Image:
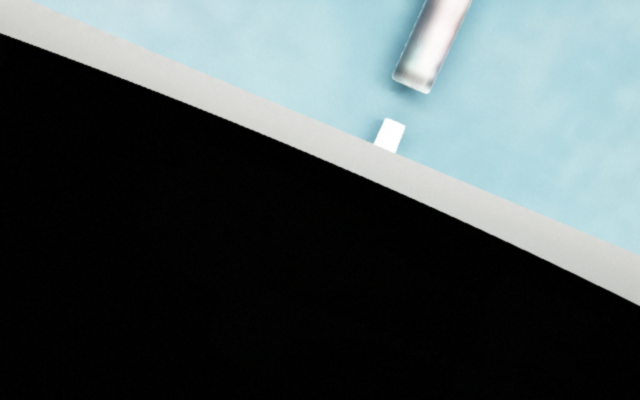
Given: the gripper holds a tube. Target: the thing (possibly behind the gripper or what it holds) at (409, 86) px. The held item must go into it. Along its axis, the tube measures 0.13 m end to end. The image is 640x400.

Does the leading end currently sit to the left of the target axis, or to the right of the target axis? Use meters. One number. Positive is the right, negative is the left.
0.001
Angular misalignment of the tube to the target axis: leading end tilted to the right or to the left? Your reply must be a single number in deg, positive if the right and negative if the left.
-2
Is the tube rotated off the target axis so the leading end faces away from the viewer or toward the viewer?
away
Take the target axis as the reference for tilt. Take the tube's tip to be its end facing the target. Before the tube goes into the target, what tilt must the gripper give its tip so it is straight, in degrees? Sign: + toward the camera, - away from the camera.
+8°
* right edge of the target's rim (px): (425, 93)
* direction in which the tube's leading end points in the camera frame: [0.38, -0.92, -0.09]
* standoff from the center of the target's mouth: 0.010 m
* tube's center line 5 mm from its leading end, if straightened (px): (387, 138)
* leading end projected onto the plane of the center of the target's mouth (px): (411, 87)
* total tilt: 9°
